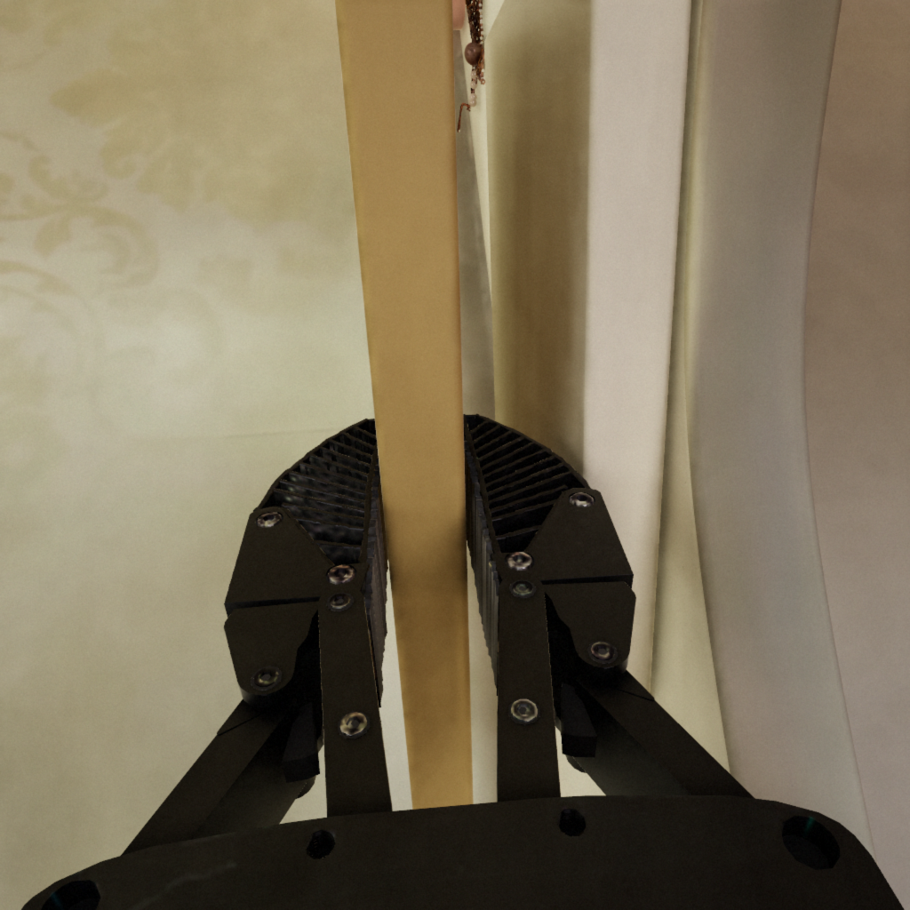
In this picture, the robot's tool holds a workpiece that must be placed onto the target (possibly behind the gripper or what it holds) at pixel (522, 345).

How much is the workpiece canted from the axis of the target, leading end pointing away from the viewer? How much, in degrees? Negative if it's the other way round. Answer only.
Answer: -1

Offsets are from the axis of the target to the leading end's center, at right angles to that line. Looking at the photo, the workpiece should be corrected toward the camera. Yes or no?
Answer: No

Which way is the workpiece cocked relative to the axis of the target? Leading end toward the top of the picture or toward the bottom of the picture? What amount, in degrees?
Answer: 1° down

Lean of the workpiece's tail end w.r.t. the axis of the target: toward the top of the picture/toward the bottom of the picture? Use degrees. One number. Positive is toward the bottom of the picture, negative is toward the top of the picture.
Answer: -1

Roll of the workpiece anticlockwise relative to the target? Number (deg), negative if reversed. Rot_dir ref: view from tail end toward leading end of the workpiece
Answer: -9

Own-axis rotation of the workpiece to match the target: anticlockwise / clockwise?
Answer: anticlockwise
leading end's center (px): (445, 390)
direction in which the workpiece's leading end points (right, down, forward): [1.00, -0.06, 0.05]
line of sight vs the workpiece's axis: 88°
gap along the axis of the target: 27.5 mm
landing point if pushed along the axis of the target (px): (530, 384)
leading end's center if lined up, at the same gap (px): (441, 350)
